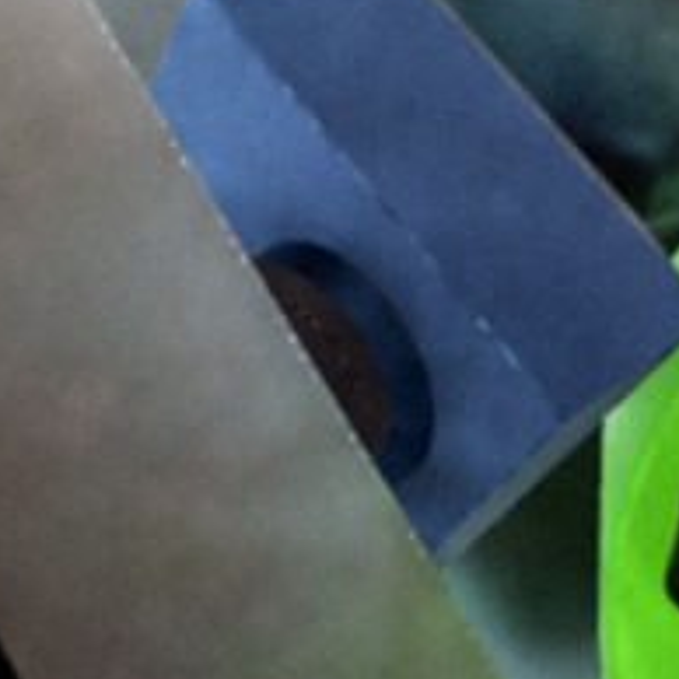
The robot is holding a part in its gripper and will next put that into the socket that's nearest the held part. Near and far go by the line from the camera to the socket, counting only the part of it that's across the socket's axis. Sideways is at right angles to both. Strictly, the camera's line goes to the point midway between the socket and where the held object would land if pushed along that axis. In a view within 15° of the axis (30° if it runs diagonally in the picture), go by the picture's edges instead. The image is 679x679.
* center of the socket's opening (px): (334,365)
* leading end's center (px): (272,370)
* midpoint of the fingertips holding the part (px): (191,424)
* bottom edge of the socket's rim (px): (402,482)
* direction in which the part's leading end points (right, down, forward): [0.50, -0.50, 0.71]
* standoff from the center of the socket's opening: 8.7 mm
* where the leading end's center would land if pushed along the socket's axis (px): (322,341)

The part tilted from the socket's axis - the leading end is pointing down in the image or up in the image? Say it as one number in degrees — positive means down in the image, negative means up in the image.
-11.3

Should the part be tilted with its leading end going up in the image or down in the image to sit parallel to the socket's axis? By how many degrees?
down, 11.3°

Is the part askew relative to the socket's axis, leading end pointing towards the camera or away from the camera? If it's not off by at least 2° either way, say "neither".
away
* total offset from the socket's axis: 3.4 mm
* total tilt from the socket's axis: 14.6°
